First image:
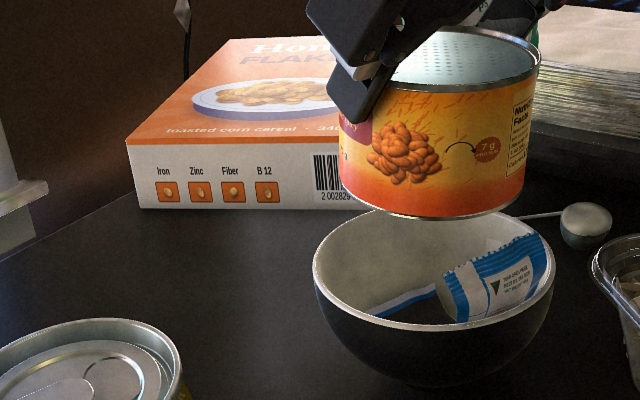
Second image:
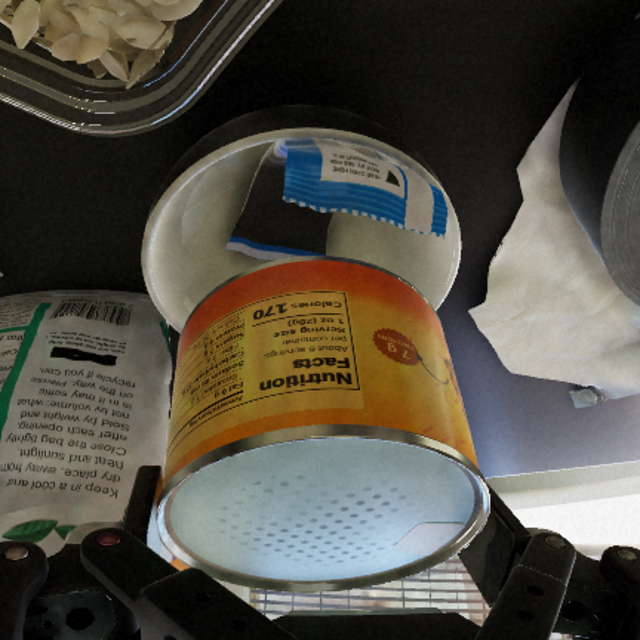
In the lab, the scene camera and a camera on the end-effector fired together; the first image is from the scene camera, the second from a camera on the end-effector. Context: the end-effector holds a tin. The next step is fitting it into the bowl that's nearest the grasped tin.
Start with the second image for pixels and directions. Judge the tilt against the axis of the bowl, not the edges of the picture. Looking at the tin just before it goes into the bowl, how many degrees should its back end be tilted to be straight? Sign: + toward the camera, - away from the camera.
-3.8°

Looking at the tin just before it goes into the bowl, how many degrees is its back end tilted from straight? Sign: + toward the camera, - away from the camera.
+3.8°

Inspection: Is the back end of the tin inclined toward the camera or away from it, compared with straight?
The back end is inclined 3.8° toward the camera.
